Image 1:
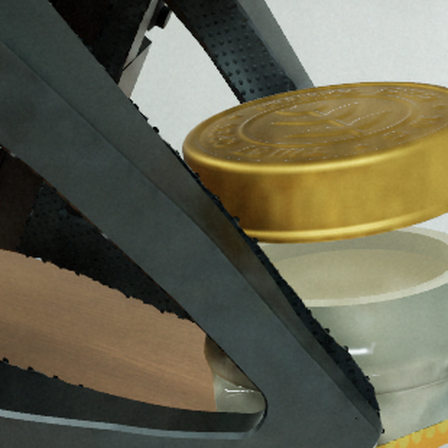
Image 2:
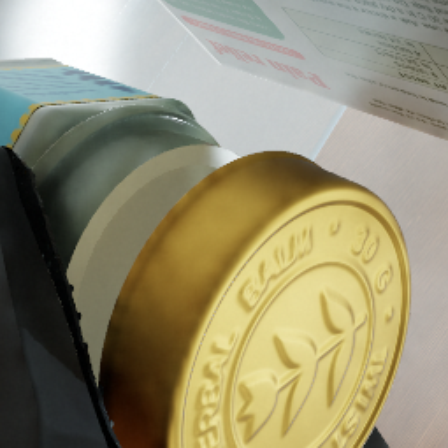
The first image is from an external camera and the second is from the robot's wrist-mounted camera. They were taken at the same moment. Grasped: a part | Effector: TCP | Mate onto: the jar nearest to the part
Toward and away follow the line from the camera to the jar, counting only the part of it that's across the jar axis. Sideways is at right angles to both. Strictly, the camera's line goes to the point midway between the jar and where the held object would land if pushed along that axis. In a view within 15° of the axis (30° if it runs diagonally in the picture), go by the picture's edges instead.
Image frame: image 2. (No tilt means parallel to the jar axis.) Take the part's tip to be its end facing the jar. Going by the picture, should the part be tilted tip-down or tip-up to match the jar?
tip-down
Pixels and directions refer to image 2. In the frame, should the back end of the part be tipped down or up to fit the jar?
up
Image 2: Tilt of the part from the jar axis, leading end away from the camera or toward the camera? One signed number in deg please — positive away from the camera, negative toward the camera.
-3
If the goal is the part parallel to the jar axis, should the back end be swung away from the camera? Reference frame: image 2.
No
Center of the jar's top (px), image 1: (343, 262)
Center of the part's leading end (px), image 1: (337, 192)
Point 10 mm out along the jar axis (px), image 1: (337, 191)
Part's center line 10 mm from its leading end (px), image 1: (328, 121)
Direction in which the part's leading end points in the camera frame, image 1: [0.13, 0.93, 0.33]
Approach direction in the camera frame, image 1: [0.09, 0.95, 0.30]
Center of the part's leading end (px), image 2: (235, 320)
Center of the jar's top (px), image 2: (177, 288)
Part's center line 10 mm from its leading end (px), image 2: (303, 362)
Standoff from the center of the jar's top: 9.8 mm
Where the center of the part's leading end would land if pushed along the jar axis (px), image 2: (178, 288)
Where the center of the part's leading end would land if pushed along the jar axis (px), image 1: (342, 262)
